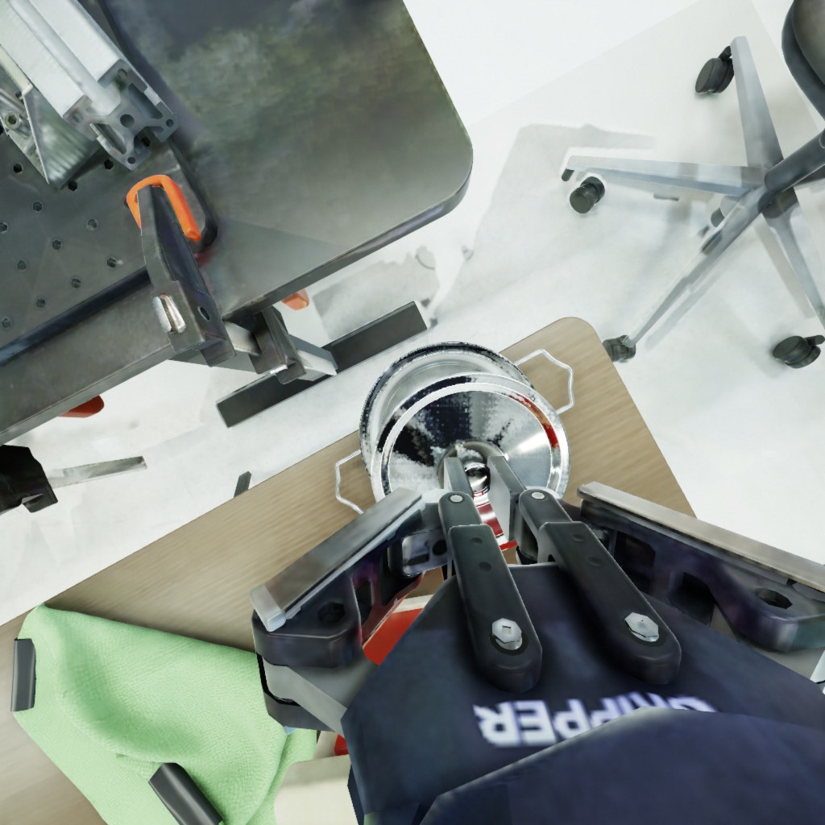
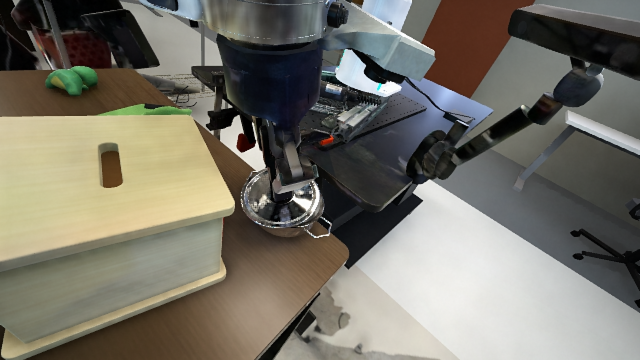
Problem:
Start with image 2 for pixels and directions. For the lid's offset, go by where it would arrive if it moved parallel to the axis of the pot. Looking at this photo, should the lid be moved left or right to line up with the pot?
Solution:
It should be moved right.

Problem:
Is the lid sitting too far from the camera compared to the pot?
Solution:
No

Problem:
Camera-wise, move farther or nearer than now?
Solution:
Farther

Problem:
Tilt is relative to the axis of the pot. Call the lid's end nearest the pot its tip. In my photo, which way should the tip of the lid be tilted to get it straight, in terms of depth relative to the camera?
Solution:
Toward the camera

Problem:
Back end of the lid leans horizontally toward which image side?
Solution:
Left

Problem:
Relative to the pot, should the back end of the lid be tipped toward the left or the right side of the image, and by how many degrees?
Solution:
Toward the right side, 10 degrees

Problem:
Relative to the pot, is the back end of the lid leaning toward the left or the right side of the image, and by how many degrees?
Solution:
Toward the left side, 10 degrees
